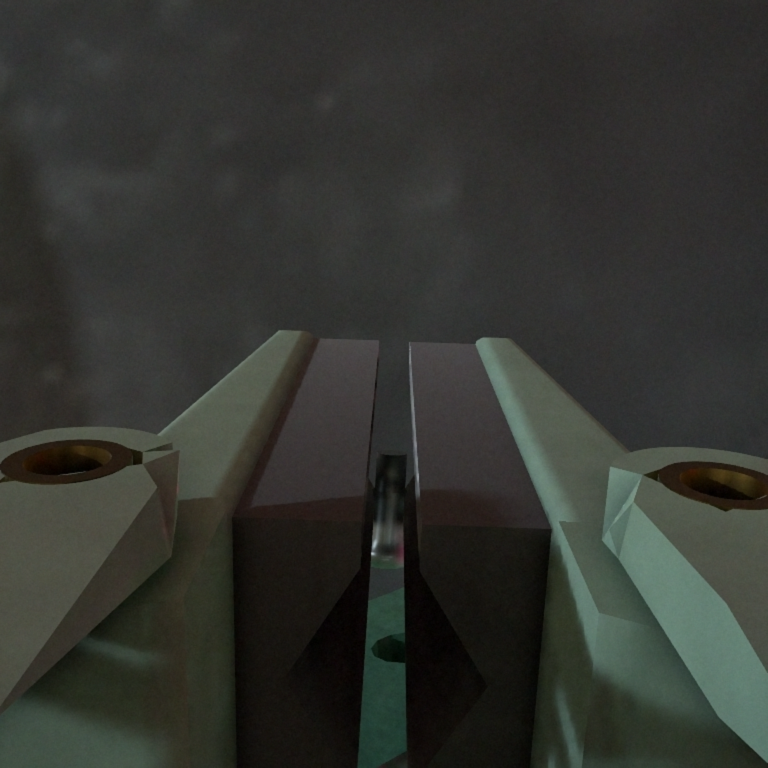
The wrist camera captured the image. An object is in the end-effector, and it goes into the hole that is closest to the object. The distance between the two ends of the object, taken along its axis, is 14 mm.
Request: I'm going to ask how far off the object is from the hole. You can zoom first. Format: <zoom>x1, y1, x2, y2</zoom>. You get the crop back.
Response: <zoom>270, 360, 640, 730</zoom>
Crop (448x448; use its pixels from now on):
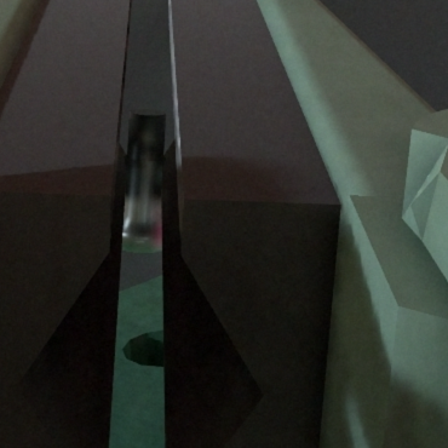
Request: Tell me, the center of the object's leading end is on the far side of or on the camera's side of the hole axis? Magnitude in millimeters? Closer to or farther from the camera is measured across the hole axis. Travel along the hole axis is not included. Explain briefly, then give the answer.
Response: Leading end at (140, 247), hole at (164, 347)
Gap along the axis ≈ 9.8 mm
Pushed straight in, it lands at (147, 342)
Its miss has a component of 6.8 px away from the camera
Scale that way ≈ 4.32 px/mm
Offset = 6.8 / 4.32 = 1.6 mm
Answer: far side, 1.6 mm
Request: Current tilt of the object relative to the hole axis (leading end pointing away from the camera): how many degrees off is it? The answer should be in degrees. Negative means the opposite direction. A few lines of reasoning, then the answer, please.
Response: If it were straight, the object would be seen about 71° from end-on
It's seen about 73° from end-on
Its tail end leans 73 - 71 = 2° away from the camera, so its leading end points towards the camera
Answer: -2
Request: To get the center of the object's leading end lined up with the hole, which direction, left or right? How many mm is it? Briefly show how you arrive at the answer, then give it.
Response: Leading end at (140, 247), hole at (164, 347)
Gap along the axis ≈ 9.8 mm
Pushed straight in, it lands at (147, 342)
Its miss has a component of 16.4 px left
Scale that way ≈ 10.08 px/mm
Offset = 16.4 / 10.08 = 1.6 mm
Answer: right, 1.6 mm
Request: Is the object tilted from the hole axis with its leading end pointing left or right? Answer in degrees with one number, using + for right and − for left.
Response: -7
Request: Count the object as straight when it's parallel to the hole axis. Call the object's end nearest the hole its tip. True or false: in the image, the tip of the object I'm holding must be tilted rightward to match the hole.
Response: True
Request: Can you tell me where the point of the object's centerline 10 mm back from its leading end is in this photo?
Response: (145, 147)
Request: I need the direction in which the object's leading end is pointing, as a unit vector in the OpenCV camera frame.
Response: [-0.05, 0.99, 0.09]
